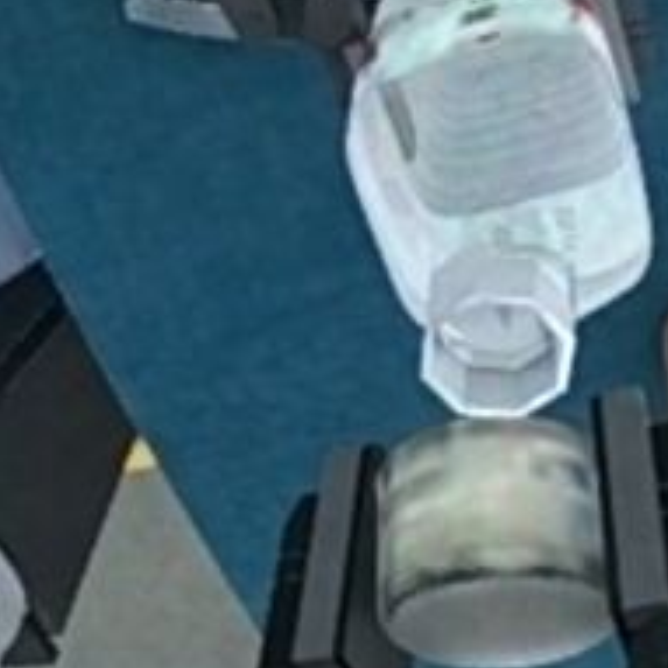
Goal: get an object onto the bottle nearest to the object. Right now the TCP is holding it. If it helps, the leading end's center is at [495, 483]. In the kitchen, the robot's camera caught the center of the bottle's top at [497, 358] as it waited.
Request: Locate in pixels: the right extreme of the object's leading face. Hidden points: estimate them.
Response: [614, 477]
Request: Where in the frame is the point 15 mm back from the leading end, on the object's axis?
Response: [501, 581]
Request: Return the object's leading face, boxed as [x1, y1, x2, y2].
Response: [377, 414, 614, 541]
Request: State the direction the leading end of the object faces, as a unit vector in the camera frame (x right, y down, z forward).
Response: [-0.02, -0.76, 0.65]
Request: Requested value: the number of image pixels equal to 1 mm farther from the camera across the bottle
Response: 4.9
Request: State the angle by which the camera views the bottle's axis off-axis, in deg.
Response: 35
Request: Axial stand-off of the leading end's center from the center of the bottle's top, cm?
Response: 3.9 cm
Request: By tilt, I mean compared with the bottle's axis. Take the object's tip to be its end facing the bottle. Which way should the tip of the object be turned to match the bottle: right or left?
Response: Right
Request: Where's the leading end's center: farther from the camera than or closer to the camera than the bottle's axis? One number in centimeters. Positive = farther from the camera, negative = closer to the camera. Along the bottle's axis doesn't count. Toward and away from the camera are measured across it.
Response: -0.6
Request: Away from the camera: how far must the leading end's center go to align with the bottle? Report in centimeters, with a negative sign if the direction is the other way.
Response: 0.6
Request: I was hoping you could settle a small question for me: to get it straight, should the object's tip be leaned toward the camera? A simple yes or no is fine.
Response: No
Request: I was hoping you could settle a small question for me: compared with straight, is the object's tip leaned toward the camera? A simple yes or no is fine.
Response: Yes
